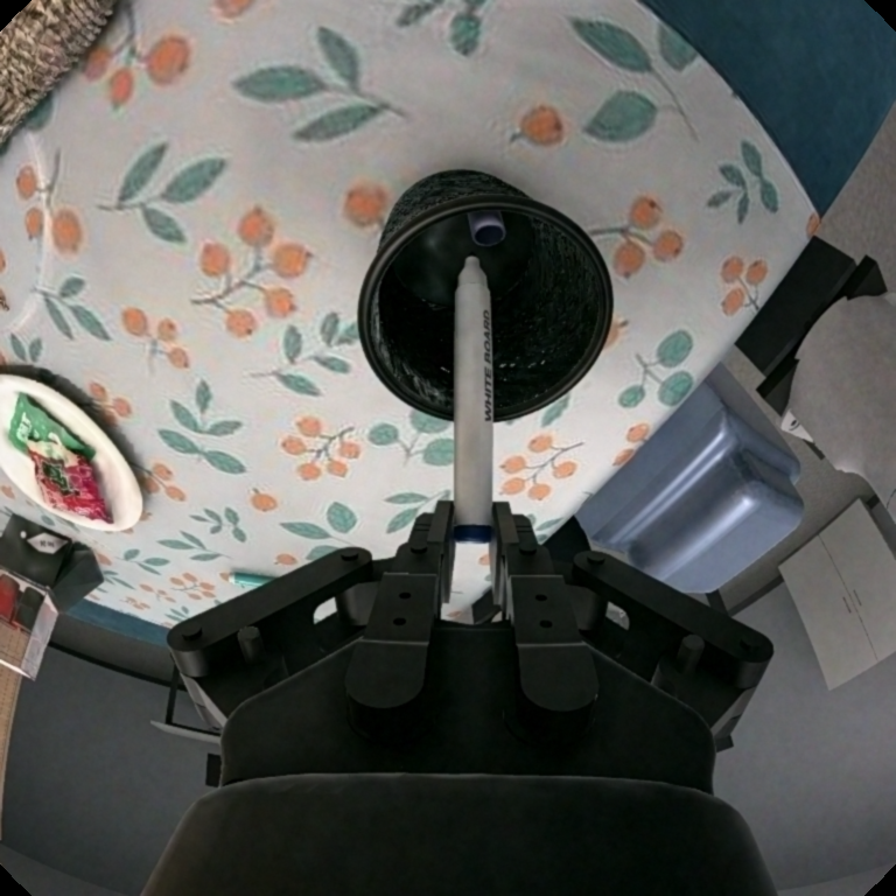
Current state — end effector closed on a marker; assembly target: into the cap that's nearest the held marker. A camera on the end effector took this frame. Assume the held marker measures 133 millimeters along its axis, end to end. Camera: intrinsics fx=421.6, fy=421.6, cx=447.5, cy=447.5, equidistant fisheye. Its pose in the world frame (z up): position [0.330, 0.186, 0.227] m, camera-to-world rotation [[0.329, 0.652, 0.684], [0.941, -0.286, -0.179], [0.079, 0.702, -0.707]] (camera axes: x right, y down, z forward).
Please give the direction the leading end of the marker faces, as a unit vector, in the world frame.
[-0.41, 0.24, -0.88]

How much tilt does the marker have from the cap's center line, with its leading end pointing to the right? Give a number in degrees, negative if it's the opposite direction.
7

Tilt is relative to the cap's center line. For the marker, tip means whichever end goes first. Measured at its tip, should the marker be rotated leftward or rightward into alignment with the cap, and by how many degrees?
Leftward, 7°

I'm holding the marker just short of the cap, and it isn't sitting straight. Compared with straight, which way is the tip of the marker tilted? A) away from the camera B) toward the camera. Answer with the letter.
A

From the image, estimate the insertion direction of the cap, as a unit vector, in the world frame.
[-0.51, 0.13, -0.85]

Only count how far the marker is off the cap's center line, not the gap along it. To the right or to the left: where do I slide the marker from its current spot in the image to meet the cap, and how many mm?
To the right, 9.6 mm

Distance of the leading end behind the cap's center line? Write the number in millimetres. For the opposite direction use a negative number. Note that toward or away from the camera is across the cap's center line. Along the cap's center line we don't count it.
6.2

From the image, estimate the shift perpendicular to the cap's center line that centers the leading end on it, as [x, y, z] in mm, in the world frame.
[-4.2, 9.8, 4.0]
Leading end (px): (471, 251)
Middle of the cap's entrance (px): (489, 235)
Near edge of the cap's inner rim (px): (487, 226)
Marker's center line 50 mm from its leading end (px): (473, 338)
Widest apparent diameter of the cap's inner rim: 29 px
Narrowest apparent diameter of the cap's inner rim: 18 px
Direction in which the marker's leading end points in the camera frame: [0.02, -0.95, 0.30]
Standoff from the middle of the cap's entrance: 3.1 mm
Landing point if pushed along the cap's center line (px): (471, 247)
